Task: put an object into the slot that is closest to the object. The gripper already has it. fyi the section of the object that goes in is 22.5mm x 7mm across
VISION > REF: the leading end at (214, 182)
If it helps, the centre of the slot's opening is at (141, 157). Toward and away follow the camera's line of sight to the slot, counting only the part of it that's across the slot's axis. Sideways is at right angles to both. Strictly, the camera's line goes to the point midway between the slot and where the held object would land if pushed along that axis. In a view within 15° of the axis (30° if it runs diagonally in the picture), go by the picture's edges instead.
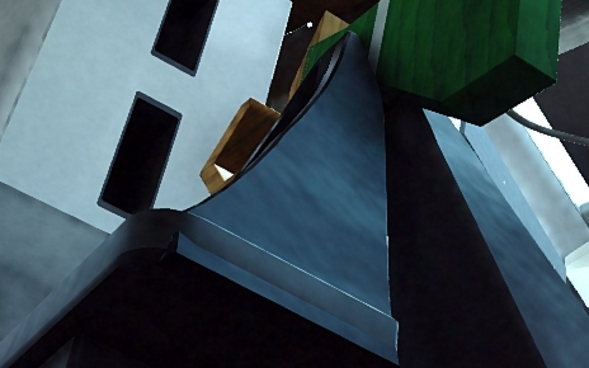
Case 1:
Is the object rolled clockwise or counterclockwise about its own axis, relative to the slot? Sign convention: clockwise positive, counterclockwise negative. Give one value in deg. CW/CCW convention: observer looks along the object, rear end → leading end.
0
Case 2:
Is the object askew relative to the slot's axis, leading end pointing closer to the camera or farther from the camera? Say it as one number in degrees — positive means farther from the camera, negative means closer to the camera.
-1
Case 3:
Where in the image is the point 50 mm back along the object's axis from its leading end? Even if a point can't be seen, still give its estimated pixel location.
(377, 62)
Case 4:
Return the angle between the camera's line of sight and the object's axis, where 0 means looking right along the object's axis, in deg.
38°
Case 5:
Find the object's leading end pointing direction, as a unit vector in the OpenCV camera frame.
[-0.51, 0.42, 0.75]
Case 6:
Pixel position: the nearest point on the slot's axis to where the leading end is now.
(179, 122)
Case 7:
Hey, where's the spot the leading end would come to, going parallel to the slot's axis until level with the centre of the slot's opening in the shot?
(173, 213)
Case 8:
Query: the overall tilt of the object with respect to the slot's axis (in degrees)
2°
